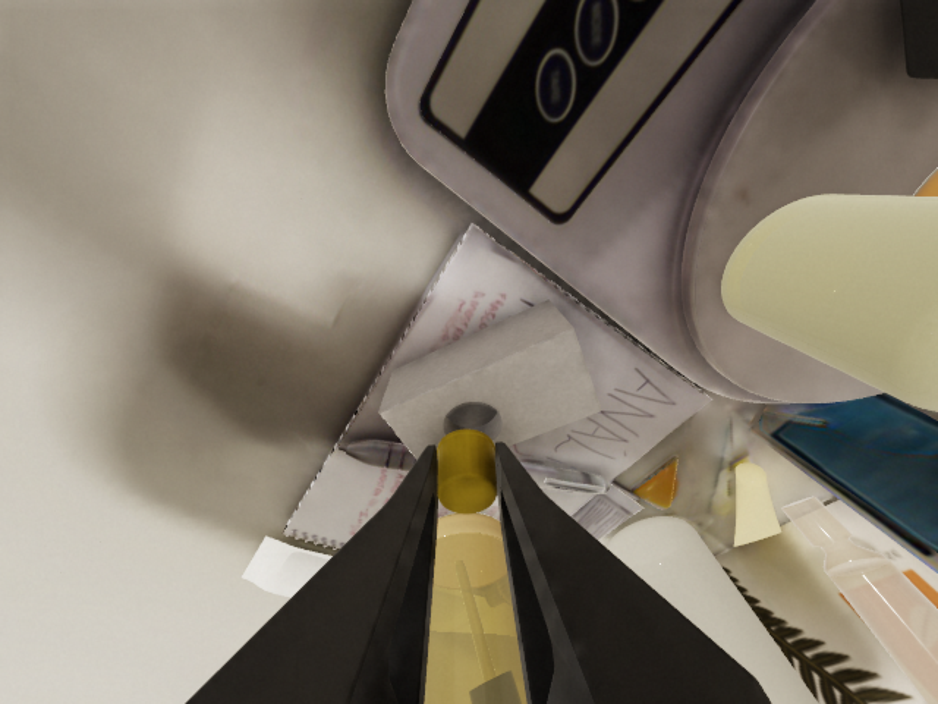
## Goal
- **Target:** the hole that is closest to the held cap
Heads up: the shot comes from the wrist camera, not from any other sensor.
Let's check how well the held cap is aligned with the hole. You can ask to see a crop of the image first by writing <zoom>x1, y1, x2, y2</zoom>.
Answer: <zoom>360, 360, 520, 520</zoom>
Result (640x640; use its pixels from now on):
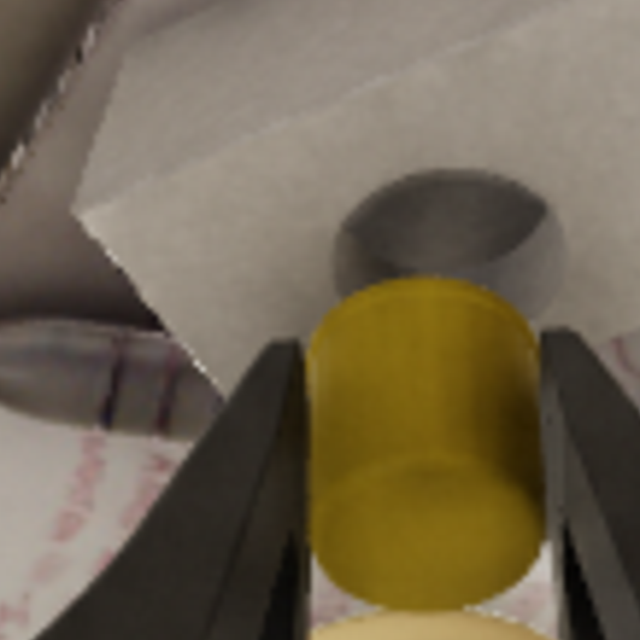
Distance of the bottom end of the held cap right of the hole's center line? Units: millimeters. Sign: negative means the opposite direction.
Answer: -3.2
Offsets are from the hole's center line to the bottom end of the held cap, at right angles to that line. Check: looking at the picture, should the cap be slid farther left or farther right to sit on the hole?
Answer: Farther right
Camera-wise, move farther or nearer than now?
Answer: Nearer
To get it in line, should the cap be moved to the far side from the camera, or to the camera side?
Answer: To the camera side, 4.7 mm.
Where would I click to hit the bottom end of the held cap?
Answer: (423, 364)
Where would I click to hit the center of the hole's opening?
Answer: (450, 263)
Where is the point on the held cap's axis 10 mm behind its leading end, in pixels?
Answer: (426, 451)
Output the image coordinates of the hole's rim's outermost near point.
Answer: (444, 168)
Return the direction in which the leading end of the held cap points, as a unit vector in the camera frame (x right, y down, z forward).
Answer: [-0.03, -0.46, 0.89]
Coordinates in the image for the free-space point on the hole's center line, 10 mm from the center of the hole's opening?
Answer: (456, 338)
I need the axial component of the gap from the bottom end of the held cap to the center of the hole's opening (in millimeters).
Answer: 8.3
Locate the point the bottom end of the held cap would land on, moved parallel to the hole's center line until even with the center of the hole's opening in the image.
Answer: (420, 301)
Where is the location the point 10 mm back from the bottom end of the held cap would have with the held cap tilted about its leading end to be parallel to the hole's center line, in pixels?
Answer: (427, 452)
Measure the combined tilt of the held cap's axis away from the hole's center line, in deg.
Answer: 1
